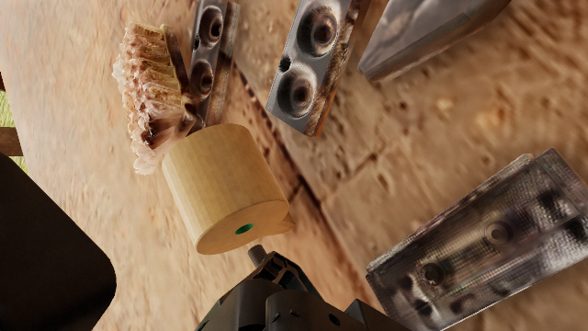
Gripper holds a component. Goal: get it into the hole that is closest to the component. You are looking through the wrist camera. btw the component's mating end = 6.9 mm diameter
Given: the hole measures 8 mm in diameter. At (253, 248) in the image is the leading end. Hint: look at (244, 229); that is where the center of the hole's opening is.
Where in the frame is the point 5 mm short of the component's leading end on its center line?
(260, 258)
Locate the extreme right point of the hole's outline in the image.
(253, 224)
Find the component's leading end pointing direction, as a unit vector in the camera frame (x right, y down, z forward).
[-0.53, -0.76, 0.38]
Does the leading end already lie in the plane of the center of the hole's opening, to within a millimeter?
No
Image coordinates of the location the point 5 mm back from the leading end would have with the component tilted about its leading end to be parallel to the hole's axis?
(259, 259)
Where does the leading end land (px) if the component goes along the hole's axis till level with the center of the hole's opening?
(245, 231)
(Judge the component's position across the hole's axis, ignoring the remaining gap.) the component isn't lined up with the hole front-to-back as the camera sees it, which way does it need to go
forward, toward the camera
